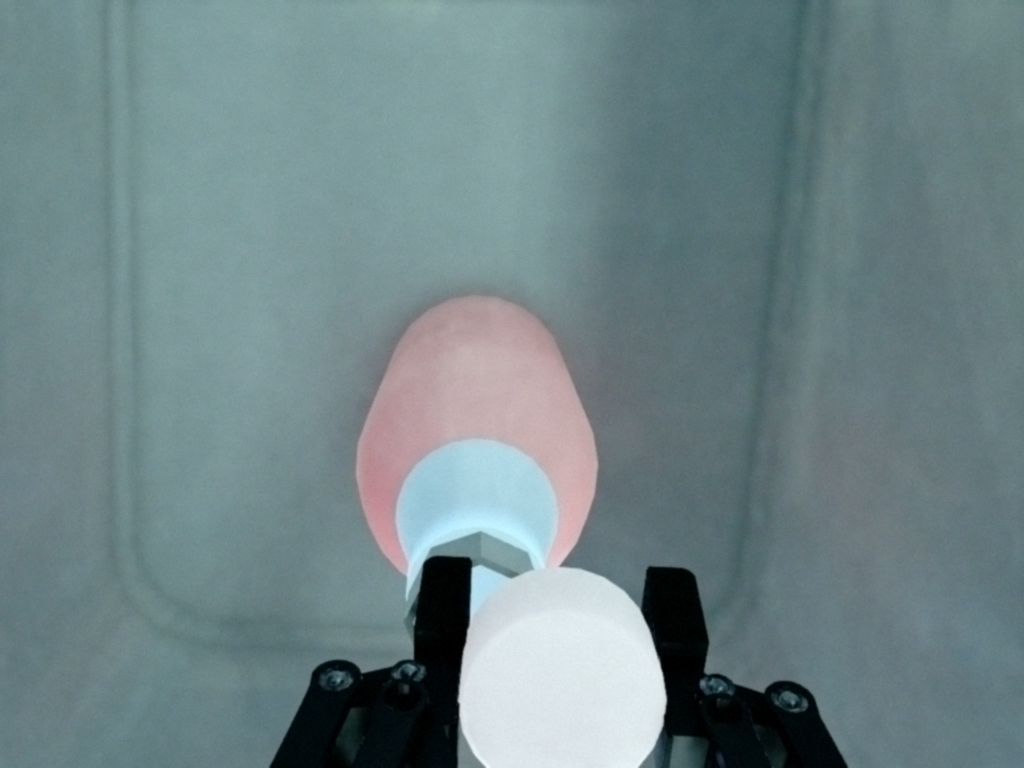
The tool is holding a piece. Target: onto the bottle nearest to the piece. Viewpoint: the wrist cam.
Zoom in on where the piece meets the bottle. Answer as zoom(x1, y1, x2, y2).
zoom(350, 298, 820, 768)
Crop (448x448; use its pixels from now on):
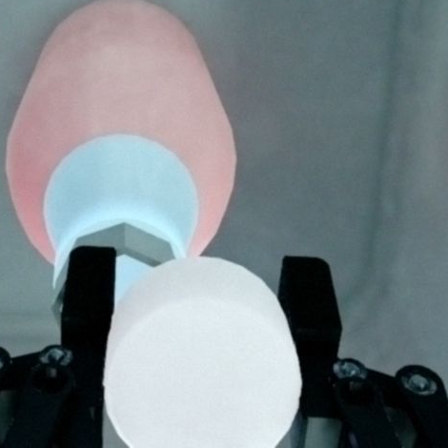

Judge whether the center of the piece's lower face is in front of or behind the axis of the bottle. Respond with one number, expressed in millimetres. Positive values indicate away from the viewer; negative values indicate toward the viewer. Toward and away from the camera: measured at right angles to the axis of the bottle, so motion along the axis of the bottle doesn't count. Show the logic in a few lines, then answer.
Leading end at [198, 342], bottle at [120, 312]
Gap along the axis ≈ 15.0 mm
Pushed straight on, it lands at [192, 304]
Its miss has a component of 1.9 px toward the viewer
Scale that way ≈ 5.21 px/mm
Offset = 1.9 / 5.21 = 0.4 mm
=> -0.4

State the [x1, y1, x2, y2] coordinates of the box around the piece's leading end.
[107, 255, 289, 426]

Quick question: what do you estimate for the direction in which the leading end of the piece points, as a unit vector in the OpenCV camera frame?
[0.00, -0.19, 0.98]

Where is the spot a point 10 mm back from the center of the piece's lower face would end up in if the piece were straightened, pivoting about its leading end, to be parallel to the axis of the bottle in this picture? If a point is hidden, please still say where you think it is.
[202, 371]
